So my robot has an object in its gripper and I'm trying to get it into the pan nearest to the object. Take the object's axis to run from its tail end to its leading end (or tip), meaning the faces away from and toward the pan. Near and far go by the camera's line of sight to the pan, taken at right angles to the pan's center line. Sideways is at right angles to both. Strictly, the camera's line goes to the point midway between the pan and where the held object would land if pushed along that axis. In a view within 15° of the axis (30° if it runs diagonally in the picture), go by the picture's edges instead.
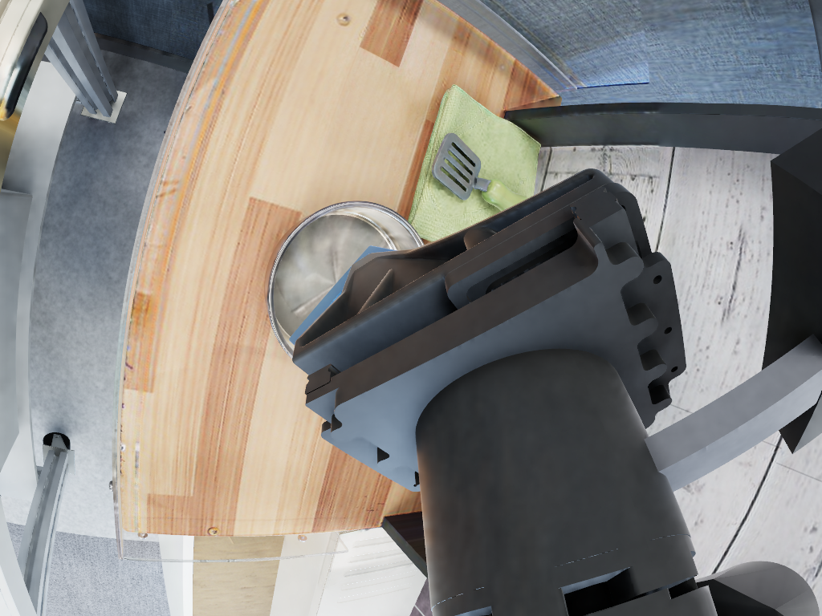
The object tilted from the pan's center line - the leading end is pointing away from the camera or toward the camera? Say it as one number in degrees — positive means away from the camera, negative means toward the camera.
-1
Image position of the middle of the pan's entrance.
(358, 293)
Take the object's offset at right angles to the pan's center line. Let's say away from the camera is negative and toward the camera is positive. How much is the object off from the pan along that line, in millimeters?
+10.0 mm
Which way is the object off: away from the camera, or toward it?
toward
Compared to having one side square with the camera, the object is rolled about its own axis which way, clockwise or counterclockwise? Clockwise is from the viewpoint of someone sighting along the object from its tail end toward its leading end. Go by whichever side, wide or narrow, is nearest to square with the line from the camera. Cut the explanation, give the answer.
clockwise
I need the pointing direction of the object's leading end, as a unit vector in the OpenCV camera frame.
[-0.56, -0.22, 0.80]
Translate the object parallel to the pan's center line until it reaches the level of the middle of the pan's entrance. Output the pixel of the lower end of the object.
(335, 302)
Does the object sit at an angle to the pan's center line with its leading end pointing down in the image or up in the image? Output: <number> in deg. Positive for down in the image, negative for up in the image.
1
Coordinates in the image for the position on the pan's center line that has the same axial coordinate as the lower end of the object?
(373, 300)
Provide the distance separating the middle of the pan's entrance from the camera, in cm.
22.1 cm
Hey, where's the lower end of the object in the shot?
(348, 310)
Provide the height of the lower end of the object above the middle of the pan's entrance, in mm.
17.5 mm
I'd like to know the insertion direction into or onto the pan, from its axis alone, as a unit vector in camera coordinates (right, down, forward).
[-0.54, -0.22, 0.81]
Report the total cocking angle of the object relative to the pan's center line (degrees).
1 degree
